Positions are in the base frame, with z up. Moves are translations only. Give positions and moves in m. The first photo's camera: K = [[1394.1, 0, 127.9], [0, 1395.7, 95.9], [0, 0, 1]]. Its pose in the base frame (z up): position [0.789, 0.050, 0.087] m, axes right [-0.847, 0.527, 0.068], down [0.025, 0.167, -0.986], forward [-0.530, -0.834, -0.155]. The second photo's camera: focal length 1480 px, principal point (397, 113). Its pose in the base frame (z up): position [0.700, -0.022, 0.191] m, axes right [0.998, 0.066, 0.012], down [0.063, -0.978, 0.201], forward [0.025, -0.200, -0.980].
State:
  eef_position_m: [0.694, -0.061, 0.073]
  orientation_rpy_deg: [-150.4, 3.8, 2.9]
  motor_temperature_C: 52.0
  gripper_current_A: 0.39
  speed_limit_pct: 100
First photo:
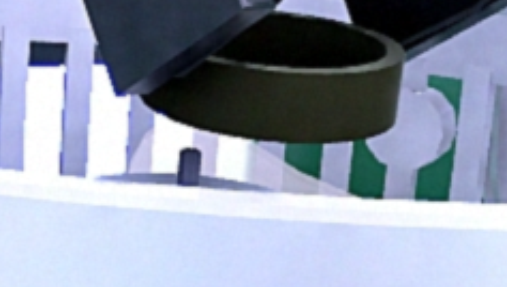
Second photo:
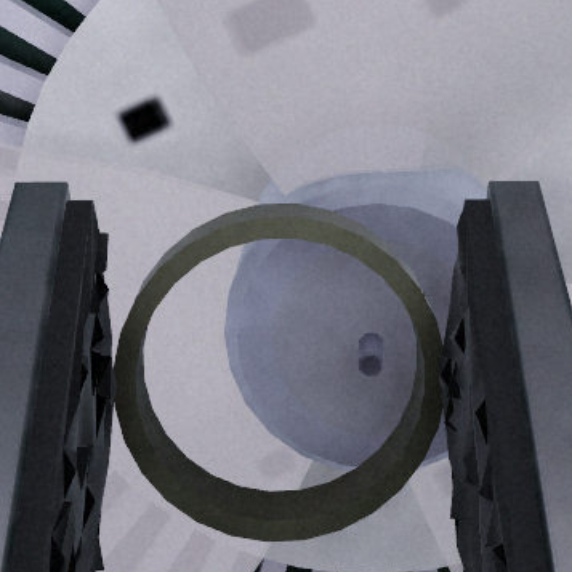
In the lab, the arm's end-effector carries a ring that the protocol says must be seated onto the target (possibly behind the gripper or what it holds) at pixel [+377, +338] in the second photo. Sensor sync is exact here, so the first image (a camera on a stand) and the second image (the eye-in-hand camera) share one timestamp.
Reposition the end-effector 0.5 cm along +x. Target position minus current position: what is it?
[0.005, 0.000, 0.000]
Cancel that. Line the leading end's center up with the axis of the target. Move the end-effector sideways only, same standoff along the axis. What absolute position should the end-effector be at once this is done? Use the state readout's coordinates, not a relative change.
[0.703, -0.063, 0.073]
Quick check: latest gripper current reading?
0.39 A
